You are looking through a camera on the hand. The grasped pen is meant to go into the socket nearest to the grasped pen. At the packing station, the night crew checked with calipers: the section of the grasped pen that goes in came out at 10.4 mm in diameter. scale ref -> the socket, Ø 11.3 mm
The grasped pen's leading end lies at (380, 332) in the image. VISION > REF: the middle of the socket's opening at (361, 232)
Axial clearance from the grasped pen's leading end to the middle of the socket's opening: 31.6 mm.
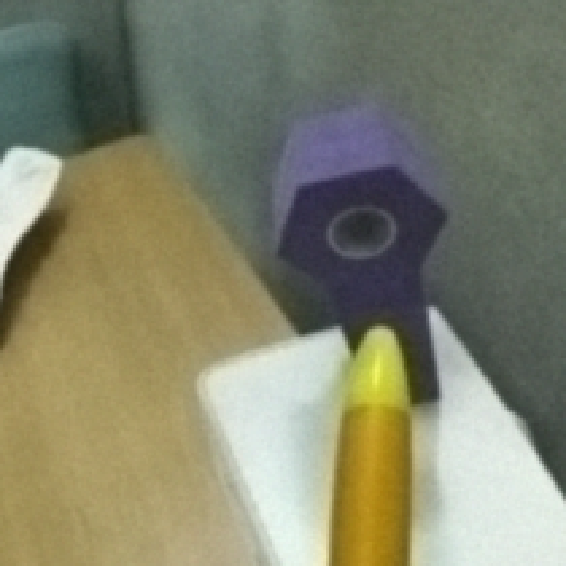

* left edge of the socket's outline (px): (331, 238)
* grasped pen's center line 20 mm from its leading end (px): (375, 441)
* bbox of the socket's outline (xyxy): [331, 209, 392, 255]
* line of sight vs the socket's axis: 34°
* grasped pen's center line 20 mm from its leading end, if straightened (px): (396, 419)
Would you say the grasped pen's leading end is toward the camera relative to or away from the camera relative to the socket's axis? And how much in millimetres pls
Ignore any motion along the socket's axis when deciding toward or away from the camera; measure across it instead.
0.4 mm toward
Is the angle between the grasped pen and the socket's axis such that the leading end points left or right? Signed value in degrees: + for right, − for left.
11
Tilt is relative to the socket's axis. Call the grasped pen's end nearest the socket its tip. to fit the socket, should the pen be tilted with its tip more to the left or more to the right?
left
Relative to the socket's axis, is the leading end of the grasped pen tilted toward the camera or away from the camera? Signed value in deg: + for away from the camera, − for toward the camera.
-16
